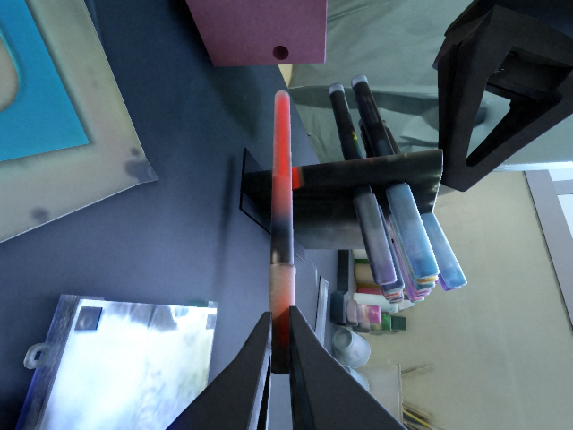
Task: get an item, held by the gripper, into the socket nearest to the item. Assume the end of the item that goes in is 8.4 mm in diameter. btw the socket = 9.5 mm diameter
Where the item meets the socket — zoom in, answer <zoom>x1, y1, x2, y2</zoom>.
<zoom>190, 0, 360, 170</zoom>
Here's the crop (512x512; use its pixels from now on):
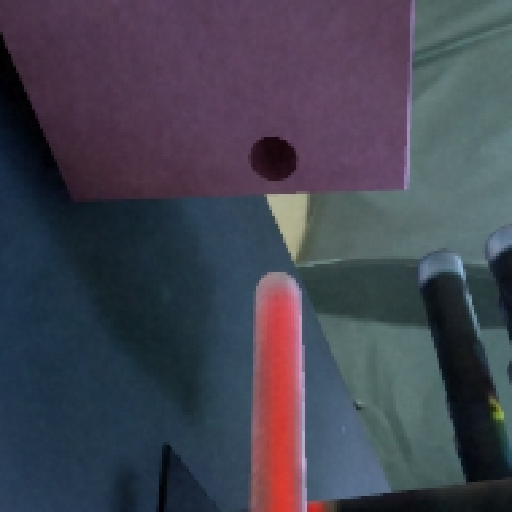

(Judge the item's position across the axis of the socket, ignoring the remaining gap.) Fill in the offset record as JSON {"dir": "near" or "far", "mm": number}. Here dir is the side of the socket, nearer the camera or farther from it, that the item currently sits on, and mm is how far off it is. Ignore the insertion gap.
{"dir": "near", "mm": 3}

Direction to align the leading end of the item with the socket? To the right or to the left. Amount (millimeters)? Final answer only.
3 mm left

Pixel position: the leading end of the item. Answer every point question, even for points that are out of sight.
[278, 283]

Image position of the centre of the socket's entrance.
[273, 159]

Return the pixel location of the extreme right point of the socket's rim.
[298, 162]

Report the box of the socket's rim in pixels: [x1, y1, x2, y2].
[248, 137, 298, 180]

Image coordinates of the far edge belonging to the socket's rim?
[271, 180]

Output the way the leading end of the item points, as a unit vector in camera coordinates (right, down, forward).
[0.00, -0.95, 0.32]

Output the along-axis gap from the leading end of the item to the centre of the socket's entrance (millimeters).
31

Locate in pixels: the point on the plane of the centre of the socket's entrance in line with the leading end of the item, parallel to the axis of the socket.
[290, 148]

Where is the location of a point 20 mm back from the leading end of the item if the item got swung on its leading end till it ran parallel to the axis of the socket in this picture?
[269, 381]

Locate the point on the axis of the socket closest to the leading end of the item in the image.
[260, 293]
